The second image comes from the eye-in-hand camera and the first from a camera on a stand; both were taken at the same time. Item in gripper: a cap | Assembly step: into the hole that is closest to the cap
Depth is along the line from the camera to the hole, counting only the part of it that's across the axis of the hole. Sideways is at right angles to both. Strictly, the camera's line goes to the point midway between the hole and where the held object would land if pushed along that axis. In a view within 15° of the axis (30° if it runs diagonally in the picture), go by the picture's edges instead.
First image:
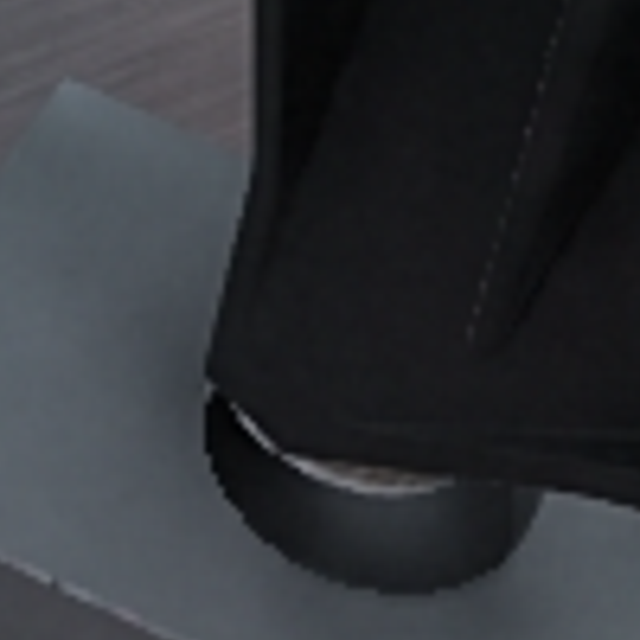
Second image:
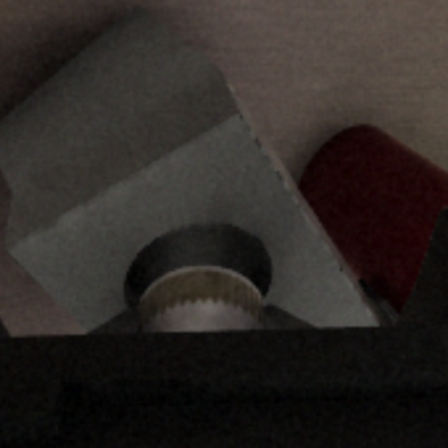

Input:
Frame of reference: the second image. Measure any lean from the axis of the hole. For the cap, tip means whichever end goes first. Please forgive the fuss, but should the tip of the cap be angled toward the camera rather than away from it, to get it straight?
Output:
Yes
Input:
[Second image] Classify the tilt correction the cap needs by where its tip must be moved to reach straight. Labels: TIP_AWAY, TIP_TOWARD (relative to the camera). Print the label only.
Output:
TIP_TOWARD
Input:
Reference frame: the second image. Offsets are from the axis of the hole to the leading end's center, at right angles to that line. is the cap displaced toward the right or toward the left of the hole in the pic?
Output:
toward the left
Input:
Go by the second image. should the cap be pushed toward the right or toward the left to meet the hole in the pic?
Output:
toward the right
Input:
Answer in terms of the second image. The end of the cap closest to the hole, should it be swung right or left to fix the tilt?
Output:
It should be swung left.
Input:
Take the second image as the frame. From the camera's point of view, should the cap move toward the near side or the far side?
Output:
Toward the near side.
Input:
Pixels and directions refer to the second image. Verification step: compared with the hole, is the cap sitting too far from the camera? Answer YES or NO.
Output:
YES
